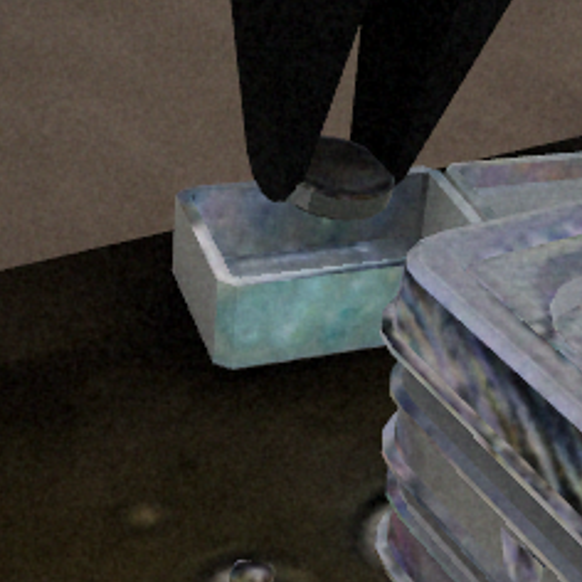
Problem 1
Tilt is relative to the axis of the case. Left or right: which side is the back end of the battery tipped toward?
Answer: Right
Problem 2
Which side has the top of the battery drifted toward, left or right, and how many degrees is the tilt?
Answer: Right, 8.3°
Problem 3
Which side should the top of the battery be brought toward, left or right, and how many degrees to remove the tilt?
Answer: Left, 8.3°
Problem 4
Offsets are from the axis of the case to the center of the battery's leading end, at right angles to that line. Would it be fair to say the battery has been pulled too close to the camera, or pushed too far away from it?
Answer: pushed
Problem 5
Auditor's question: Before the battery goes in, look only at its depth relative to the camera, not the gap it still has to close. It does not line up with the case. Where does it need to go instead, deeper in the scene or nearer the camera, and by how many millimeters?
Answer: Nearer the camera, 2 mm
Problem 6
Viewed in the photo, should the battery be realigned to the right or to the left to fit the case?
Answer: Right
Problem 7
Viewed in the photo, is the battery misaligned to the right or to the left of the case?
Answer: Left
